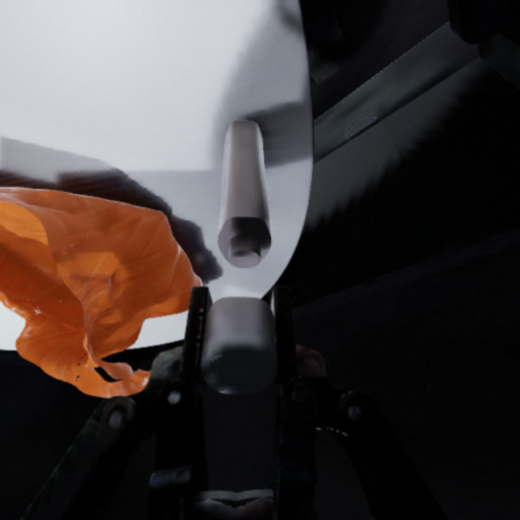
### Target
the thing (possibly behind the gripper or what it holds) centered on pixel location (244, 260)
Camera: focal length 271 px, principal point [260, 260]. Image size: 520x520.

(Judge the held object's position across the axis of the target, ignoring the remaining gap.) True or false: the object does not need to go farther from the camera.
False
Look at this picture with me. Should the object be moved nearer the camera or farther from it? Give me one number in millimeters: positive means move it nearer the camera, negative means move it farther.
-8.7 mm
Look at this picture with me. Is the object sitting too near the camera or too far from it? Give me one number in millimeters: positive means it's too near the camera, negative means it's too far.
+8.7 mm
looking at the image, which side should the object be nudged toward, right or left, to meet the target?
right
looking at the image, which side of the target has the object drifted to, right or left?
left
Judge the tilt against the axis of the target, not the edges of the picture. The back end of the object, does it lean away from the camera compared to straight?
No
